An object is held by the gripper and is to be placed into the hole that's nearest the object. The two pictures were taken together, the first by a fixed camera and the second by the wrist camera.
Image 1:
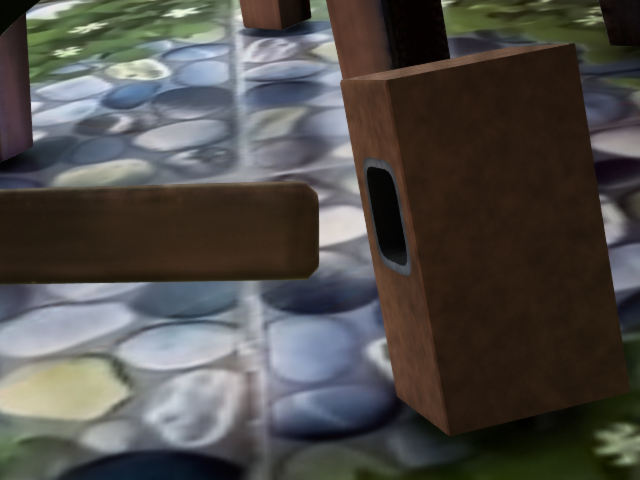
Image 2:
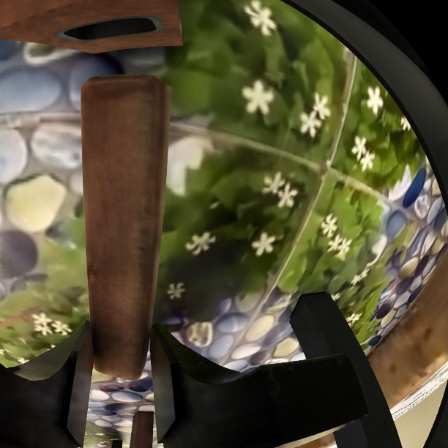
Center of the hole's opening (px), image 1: (386, 215)
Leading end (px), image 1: (313, 229)
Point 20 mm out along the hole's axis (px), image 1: (316, 230)
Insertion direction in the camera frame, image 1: [0.96, -0.21, 0.19]
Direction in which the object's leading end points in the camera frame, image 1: [0.99, -0.01, 0.14]
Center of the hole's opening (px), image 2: (111, 29)
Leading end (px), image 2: (127, 79)
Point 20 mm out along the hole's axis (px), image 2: (118, 77)
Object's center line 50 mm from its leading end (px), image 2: (125, 205)
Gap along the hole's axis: 0.021 m
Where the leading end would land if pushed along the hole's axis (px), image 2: (120, 27)
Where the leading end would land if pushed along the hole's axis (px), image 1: (389, 213)

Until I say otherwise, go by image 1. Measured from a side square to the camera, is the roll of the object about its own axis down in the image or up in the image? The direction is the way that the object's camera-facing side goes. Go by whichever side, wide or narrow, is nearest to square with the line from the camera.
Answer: Down

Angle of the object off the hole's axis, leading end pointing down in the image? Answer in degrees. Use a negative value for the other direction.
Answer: +11.2

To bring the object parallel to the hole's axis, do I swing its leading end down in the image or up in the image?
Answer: Up

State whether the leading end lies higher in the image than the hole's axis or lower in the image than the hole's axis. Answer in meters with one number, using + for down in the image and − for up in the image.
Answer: 0.000

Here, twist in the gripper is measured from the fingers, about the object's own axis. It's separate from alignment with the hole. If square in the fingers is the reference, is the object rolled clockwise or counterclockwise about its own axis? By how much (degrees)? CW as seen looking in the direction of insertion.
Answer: Counterclockwise, 16.6°

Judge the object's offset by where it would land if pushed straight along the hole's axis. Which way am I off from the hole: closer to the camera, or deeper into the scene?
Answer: Closer to the camera.

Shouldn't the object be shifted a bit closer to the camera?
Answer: No

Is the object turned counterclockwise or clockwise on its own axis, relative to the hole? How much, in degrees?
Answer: Counterclockwise, 2.8°

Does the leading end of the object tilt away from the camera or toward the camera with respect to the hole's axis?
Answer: Toward

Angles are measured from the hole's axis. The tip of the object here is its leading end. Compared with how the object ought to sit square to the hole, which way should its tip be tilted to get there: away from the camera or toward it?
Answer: Away from the camera
